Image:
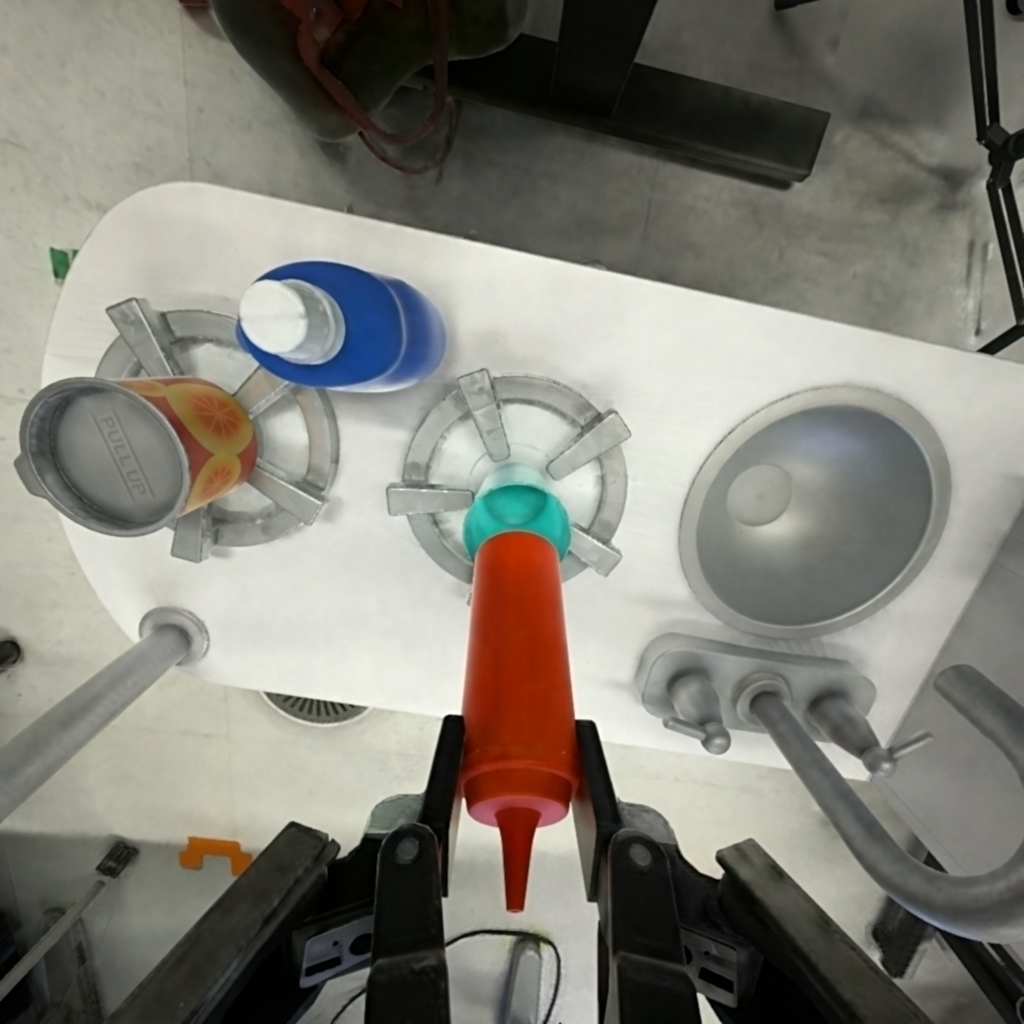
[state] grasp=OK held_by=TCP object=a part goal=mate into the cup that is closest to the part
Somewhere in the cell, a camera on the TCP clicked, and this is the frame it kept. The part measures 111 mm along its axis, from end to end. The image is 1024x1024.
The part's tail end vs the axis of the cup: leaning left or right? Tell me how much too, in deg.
left, 2°

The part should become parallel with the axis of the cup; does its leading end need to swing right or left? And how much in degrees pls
left, 2°

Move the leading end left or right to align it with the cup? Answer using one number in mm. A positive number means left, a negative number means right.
-1

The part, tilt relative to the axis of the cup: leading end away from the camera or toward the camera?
toward

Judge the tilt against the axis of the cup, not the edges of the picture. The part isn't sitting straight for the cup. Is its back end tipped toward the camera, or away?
Away

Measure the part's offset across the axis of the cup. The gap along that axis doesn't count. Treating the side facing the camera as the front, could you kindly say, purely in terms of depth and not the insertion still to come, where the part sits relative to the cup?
Behind it

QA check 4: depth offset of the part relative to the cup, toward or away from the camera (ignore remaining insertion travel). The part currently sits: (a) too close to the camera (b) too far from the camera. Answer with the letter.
b

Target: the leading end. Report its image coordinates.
(517, 561)

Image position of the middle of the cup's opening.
(517, 535)

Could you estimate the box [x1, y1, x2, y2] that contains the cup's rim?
[464, 484, 569, 582]

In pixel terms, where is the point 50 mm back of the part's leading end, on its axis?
(517, 670)

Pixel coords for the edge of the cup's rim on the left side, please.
(464, 537)

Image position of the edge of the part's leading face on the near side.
(514, 530)

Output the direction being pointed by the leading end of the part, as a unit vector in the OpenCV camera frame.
[0.00, -0.64, 0.76]

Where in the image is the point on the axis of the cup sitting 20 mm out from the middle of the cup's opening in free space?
(518, 553)

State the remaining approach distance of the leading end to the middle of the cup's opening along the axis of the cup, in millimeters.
12 mm

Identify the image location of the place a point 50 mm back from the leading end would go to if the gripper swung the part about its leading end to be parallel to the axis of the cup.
(520, 627)

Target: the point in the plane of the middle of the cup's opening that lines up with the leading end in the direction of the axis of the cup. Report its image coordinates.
(516, 549)
